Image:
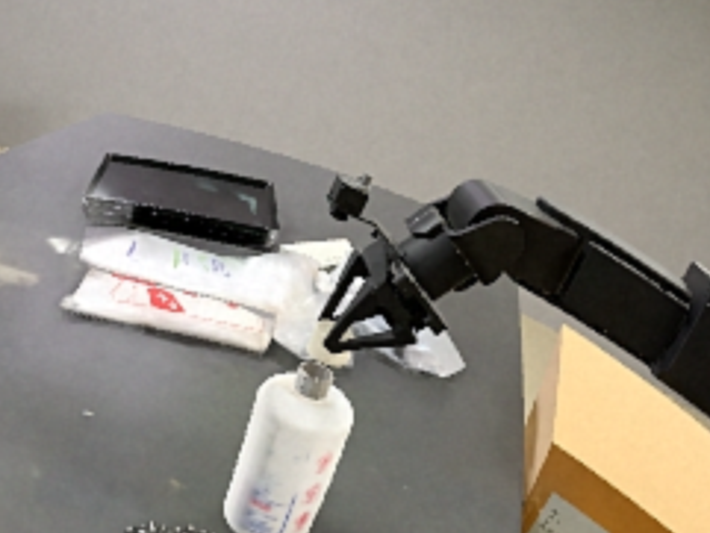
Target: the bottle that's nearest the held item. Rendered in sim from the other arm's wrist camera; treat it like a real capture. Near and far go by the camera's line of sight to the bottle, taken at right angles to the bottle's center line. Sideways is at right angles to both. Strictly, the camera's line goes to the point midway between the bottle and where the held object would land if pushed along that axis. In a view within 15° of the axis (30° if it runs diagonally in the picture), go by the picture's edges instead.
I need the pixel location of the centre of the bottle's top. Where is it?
(316, 371)

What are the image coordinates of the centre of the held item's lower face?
(327, 354)

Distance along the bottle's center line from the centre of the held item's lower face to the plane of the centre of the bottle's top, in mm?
Can't tell exactly from this far: probably 0 to 68 mm. A closer look would settle it.

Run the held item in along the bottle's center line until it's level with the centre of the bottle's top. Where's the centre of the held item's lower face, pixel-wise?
(322, 368)

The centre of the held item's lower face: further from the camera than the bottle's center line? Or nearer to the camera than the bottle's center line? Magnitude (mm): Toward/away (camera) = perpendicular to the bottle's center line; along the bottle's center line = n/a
Can't tell exactly from this view: somewhere between 6 mm nearer and 18 mm further. A closer look or another angle would help.

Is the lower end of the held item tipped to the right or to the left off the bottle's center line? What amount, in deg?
1° left
